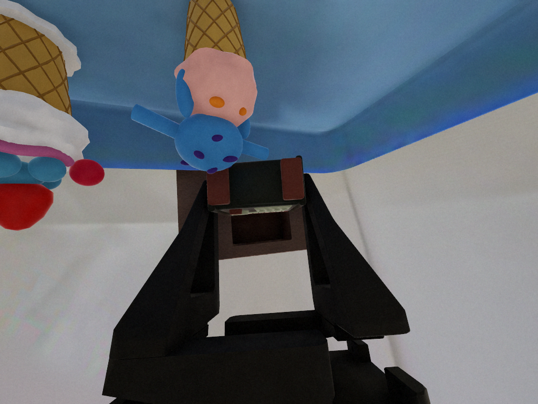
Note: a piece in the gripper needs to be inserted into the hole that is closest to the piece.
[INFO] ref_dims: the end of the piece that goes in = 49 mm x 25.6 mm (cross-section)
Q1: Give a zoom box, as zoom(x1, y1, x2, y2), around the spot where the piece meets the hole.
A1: zoom(200, 110, 350, 260)
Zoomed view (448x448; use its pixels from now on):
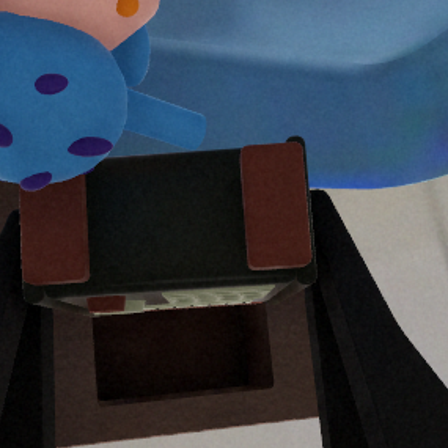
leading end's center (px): (182, 263)
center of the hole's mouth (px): (184, 348)
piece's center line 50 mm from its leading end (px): (169, 227)
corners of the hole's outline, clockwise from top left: (90, 307), (264, 293), (274, 388), (98, 407)
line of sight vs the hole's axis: 8 degrees
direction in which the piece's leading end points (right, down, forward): [0.01, 0.11, 0.99]
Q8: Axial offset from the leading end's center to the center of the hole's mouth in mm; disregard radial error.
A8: Hard to tell from nearly end-on: about 8 to 27 mm. A side view would help.
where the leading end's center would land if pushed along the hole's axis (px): (172, 275)
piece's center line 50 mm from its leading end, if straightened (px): (219, 217)
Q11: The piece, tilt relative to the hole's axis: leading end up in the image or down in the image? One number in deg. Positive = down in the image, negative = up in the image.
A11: -2
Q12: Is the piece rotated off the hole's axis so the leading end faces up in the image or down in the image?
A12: up
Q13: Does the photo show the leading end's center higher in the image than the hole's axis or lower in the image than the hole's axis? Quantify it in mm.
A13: higher, 21.5 mm
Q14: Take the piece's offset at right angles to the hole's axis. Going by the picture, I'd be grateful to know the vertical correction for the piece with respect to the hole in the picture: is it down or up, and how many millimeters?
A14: Down, 21.5 mm
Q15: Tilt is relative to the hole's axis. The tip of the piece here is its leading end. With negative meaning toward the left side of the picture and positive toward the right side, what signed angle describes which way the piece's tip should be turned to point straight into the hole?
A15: -11°
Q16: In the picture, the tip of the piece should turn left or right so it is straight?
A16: left
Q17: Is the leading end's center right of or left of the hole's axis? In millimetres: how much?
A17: left, 3.8 mm
